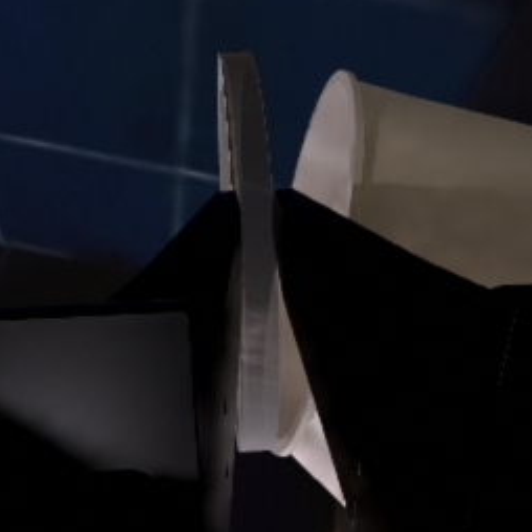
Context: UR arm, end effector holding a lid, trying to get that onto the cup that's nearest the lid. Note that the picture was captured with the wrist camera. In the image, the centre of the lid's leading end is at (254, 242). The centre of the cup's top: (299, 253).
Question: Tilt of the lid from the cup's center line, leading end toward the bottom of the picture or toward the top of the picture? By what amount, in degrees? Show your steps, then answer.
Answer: Leading end at (254, 242)
10 mm back along its center line: (222, 243)
If it were straight, that would be at (222, 235)
The difference has a component of 7.7 px toward the bottom of the picture
At about 3.27 px/mm, that's 7.7 / 3.27 = 2.4 mm
Its tail end leans asin(2.4 / 10) = 14° that way, so its leading end points toward the top of the picture
Final answer: 14° up

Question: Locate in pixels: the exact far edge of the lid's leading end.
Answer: (243, 240)

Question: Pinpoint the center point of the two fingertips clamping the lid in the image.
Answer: (251, 215)

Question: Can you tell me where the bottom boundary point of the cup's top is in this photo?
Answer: (266, 442)

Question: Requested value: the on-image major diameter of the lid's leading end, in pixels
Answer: 398

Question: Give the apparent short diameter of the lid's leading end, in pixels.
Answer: 33

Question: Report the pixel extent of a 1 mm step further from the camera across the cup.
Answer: 0.5

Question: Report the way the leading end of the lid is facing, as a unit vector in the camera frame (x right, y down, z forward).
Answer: [1.00, -0.05, 0.01]

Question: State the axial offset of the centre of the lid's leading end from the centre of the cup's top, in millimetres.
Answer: 14.1

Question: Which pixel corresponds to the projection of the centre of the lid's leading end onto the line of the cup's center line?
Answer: (254, 244)

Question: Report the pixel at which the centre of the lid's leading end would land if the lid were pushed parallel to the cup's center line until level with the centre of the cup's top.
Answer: (299, 251)
